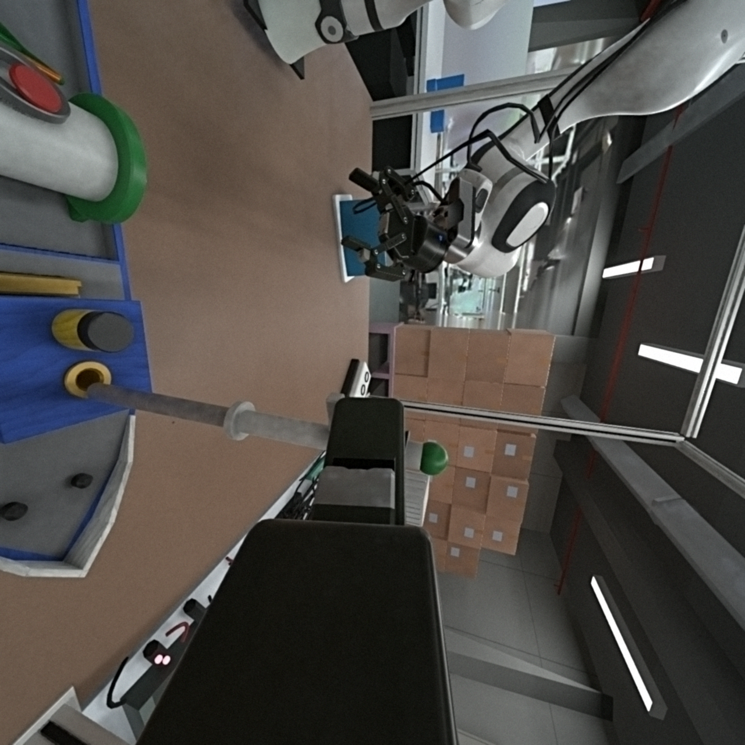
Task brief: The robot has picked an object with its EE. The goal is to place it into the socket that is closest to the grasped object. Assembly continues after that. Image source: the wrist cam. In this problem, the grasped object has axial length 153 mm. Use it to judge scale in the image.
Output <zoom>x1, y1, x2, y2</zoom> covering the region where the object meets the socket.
<zoom>70, 340, 170, 440</zoom>
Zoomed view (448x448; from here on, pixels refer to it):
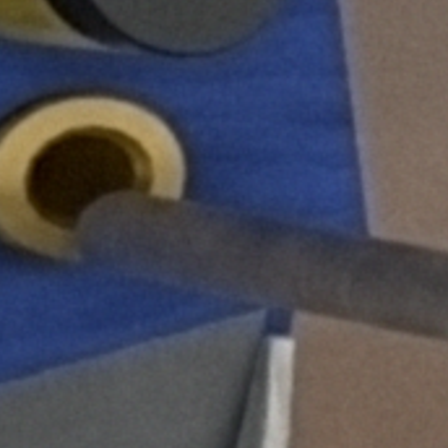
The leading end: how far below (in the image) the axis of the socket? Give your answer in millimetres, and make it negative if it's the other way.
4.5
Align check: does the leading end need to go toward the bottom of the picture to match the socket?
No
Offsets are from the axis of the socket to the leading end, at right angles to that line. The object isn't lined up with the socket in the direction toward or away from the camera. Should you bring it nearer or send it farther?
Nearer
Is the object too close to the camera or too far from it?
Too far
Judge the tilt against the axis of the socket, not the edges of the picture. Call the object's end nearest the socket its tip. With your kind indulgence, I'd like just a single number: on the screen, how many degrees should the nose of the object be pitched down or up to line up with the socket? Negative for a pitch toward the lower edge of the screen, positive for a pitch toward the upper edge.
-2°
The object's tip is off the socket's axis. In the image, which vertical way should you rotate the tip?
Down
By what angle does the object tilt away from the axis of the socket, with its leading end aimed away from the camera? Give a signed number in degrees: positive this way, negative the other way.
-5
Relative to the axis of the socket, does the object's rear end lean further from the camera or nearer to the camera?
Further
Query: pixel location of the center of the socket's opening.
(91, 178)
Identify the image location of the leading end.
(107, 228)
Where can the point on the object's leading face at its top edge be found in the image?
(120, 191)
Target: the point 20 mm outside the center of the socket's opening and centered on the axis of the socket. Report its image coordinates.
(235, 200)
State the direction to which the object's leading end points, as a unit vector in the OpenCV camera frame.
[-0.97, -0.14, 0.21]
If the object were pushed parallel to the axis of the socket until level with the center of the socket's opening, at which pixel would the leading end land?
(91, 225)
